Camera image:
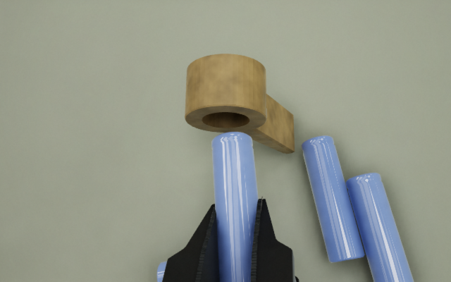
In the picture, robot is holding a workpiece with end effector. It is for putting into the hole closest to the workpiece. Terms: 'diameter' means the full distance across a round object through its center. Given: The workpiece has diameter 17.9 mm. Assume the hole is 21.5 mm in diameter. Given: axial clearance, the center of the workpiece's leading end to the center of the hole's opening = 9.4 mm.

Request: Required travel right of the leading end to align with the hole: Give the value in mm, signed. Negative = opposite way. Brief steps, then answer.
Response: Leading end at (231, 139), hole at (225, 120)
Gap along the axis ≈ 9.4 mm
Pushed straight in, it lands at (231, 119)
Its miss has a component of 6.1 px right
Scale that way ≈ 2.23 px/mm
Offset = 6.1 / 2.23 = 2.7 mm
Answer: -2.7
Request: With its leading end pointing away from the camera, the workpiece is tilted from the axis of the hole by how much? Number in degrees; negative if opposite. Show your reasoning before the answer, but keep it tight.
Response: If it were straight, the workpiece would be seen about 73° from end-on
It's seen about 65° from end-on
Its rear end leans 73 - 65 = 8° closer to the camera, so its leading end points farther from the camera
Answer: 8
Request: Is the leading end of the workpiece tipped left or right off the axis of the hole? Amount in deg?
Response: 5° left
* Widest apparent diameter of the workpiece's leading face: 41 px
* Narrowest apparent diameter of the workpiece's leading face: 17 px
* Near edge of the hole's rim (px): (225, 112)
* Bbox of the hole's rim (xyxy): [201, 112, 249, 128]
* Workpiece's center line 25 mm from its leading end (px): (236, 194)
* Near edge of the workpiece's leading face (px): (231, 130)
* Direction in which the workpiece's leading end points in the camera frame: [-0.07, -0.90, 0.42]
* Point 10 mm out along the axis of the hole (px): (225, 141)
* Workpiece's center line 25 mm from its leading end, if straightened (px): (231, 196)
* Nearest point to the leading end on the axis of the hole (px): (225, 140)
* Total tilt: 10°
